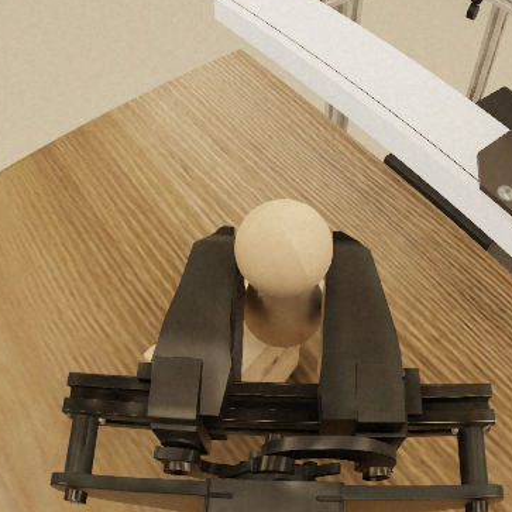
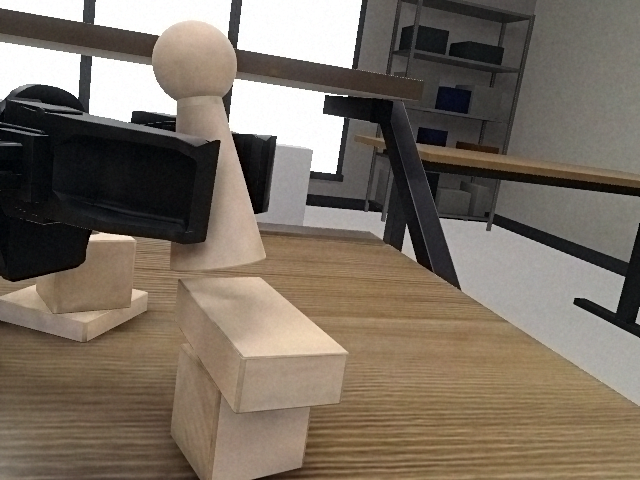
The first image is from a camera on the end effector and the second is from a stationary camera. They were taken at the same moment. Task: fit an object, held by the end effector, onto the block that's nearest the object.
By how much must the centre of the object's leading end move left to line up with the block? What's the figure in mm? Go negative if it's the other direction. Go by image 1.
13.9
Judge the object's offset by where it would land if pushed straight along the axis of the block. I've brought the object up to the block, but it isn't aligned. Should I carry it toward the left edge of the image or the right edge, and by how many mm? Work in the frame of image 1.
The left edge, 13.9 mm
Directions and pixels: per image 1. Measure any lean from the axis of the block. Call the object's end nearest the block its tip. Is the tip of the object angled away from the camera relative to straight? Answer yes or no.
yes
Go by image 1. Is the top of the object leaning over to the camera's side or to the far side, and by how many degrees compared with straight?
To the camera's side, 15 degrees.
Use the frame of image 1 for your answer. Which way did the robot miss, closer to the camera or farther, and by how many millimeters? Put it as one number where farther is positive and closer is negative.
-5.7 mm
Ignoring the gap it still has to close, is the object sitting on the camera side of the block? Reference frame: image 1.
Yes
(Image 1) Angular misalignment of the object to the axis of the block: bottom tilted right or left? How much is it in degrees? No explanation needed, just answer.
Right, 1°
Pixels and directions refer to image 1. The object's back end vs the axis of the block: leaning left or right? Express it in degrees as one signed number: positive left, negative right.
1
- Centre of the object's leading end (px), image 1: (283, 307)
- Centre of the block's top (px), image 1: (238, 317)
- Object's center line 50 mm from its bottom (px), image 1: (283, 248)
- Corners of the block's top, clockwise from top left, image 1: (141, 354), (268, 236), (331, 281), (204, 412)
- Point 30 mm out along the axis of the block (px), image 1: (232, 266)
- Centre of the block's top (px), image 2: (253, 310)
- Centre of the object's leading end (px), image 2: (218, 263)
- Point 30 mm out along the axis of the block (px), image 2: (267, 205)
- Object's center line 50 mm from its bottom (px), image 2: (195, 64)
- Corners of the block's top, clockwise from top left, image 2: (176, 277), (260, 277), (351, 352), (243, 359)
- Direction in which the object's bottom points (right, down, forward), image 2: [0.10, 0.99, 0.11]
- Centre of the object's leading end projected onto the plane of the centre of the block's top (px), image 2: (212, 319)
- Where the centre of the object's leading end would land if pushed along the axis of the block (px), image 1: (283, 330)
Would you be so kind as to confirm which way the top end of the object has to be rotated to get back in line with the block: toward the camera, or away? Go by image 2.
Toward
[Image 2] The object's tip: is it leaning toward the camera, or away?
toward
